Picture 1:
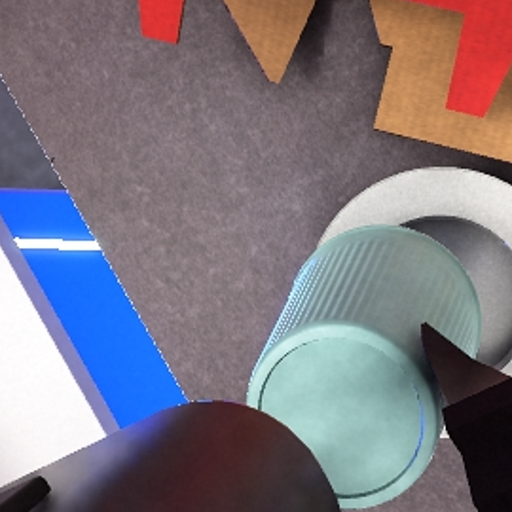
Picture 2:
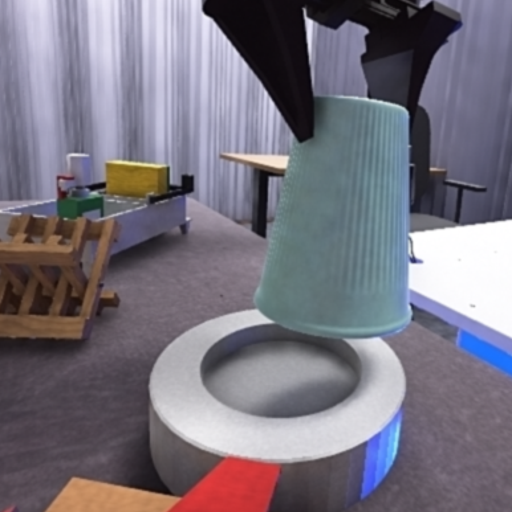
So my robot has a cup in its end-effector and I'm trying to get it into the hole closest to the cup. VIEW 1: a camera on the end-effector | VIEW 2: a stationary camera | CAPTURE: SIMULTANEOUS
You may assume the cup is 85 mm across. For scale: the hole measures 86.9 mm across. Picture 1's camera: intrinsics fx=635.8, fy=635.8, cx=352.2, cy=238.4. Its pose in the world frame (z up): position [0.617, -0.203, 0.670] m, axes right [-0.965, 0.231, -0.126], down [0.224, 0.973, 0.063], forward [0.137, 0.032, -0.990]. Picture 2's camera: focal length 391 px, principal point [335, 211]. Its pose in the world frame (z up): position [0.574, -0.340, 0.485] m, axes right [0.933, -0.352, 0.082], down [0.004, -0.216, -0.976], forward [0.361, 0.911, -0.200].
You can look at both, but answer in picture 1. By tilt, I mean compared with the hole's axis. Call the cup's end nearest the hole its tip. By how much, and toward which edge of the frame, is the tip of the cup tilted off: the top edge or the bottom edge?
4° toward the top edge
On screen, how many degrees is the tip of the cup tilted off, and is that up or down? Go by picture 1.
4°, up
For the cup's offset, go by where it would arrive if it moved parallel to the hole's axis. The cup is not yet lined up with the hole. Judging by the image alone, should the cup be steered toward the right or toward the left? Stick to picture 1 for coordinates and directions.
Toward the right
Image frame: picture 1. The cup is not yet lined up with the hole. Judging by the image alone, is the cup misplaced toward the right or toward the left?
Toward the left
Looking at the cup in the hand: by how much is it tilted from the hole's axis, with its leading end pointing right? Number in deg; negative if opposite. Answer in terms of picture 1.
2
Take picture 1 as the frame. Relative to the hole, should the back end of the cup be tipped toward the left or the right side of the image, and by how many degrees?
Toward the right side, 2 degrees
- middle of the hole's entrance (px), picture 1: [439, 304]
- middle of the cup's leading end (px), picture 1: [383, 320]
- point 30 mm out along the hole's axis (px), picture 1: [440, 315]
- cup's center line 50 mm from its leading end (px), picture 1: [367, 355]
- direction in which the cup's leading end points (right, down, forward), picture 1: [0.16, -0.13, 0.98]
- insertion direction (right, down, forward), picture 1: [0.13, -0.06, 0.99]
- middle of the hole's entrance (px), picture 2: [283, 361]
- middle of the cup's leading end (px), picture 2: [332, 304]
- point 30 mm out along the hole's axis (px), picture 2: [286, 310]
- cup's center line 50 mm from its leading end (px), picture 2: [343, 214]
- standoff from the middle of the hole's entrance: 33.5 mm
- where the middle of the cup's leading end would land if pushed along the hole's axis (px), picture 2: [328, 359]
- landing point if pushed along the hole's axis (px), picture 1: [388, 307]
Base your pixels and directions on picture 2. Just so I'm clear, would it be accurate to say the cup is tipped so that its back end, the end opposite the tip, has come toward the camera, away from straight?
No
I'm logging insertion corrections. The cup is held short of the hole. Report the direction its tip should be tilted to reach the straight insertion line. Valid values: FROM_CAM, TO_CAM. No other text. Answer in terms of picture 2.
FROM_CAM
